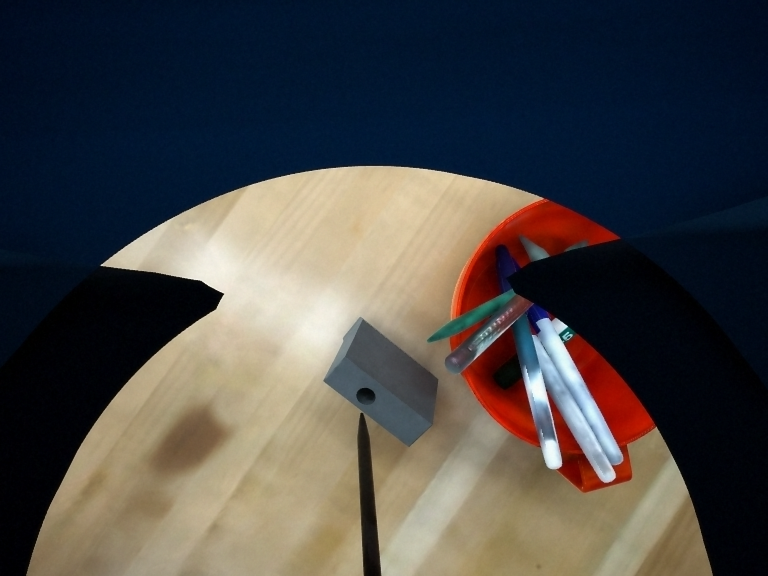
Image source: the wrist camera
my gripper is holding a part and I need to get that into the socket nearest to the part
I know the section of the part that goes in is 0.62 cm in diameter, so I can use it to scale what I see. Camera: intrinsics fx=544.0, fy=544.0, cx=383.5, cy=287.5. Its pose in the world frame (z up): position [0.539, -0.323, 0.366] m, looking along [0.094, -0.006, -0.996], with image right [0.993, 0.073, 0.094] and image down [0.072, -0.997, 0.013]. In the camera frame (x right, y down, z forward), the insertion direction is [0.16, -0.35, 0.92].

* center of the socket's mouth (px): (365, 396)
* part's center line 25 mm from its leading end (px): (363, 443)
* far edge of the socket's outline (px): (363, 404)
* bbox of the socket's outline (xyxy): [356, 387, 375, 404]
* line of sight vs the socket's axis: 33.6°
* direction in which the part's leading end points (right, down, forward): [-0.08, -0.35, 0.93]
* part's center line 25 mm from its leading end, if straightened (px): (351, 443)
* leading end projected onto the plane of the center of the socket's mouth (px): (366, 401)
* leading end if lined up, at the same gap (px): (361, 409)
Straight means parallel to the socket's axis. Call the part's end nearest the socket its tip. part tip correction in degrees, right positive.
12.6
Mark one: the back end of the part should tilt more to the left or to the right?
left
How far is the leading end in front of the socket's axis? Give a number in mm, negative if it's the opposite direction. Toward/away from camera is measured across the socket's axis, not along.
-3
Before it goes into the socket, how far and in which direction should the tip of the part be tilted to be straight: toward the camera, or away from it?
4.2° toward the camera
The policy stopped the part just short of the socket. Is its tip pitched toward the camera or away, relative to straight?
Its tip is pitched away from the camera.
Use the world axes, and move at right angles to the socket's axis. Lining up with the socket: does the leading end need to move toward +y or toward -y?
+y
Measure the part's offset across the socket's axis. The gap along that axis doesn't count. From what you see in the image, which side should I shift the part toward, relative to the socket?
The left
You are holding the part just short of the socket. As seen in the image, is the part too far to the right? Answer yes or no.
Yes
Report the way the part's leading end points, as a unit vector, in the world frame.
[-0.01, 0.34, -0.94]
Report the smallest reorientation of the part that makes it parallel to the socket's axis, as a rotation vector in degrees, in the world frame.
[2, -12, -4]
